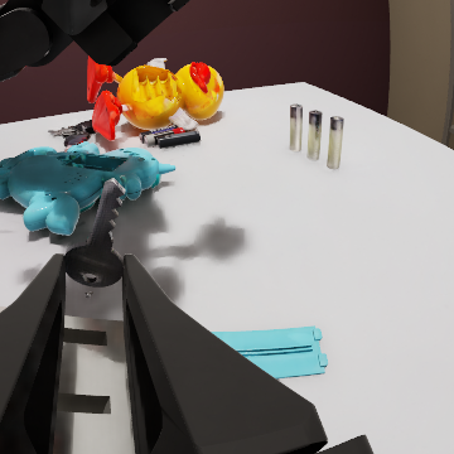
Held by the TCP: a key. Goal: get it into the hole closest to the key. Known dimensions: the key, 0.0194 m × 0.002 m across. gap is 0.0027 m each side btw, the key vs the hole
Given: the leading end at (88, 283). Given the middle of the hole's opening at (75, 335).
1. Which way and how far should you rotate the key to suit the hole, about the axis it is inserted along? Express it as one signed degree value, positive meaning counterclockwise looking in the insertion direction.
+9°
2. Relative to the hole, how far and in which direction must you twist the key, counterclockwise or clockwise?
Twist it 9° counterclockwise.
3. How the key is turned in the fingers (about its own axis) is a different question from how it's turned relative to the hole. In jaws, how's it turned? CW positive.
+9°
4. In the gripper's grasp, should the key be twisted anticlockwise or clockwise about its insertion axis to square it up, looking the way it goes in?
Anticlockwise
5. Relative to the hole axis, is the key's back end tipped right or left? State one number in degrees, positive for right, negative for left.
1
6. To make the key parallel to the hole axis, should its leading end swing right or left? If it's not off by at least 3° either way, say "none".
none
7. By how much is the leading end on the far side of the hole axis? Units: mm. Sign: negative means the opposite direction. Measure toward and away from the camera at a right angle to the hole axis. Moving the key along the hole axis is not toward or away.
-0.2
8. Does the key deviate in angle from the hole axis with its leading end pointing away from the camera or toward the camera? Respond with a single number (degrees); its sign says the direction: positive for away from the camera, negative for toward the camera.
6
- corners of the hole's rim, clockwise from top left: (43, 325), (106, 331), (107, 345), (42, 339)
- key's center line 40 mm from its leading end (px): (113, 187)
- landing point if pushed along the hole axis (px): (76, 336)
